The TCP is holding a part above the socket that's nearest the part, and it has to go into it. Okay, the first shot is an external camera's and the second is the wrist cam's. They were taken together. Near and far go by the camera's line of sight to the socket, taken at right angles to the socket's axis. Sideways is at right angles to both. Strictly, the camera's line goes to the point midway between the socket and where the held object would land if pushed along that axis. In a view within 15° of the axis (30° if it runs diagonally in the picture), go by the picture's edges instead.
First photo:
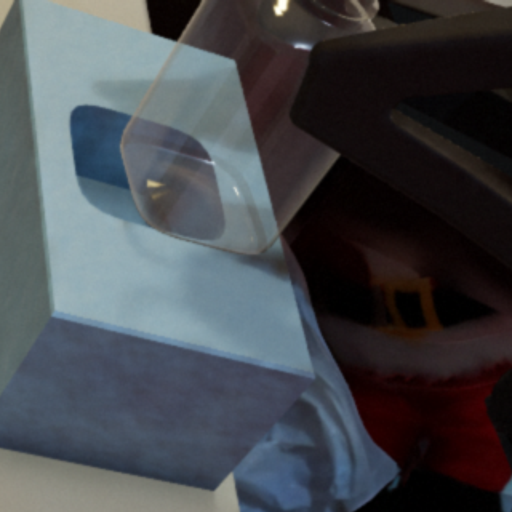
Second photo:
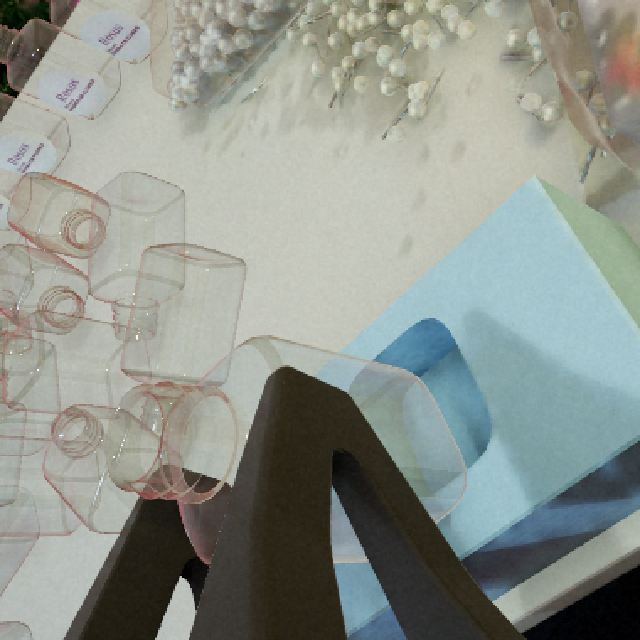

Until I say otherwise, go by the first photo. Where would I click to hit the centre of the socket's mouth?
[147, 171]
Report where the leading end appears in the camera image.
[188, 200]
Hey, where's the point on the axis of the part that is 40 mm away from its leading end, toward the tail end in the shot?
[305, 27]
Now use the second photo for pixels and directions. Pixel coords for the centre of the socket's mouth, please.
[412, 413]
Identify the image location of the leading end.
[398, 463]
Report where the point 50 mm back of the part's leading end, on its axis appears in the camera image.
[188, 442]
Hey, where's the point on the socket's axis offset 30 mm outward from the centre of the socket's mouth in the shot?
[297, 395]
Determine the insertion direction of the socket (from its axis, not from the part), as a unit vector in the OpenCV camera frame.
[0.68, 0.26, 0.69]
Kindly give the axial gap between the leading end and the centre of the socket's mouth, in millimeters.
1.3 mm
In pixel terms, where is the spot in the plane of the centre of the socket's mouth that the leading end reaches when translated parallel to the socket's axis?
[402, 464]
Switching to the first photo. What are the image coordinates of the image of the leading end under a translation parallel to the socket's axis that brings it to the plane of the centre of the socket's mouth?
[185, 205]
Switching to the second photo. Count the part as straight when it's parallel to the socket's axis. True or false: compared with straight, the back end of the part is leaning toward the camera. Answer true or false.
true
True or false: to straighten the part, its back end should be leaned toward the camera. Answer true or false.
false
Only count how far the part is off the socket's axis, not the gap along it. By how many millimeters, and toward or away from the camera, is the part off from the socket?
1.3 mm away from the camera.
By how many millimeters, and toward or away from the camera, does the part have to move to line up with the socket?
1.3 mm toward the camera.
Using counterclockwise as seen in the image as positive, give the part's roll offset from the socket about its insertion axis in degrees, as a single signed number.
2.3
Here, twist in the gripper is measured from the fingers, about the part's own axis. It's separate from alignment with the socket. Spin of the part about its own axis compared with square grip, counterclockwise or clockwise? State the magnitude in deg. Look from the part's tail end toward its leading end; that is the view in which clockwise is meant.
Counterclockwise, 3.5°
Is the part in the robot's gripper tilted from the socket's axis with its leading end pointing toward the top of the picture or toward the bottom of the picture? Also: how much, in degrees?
Down, 0.9°
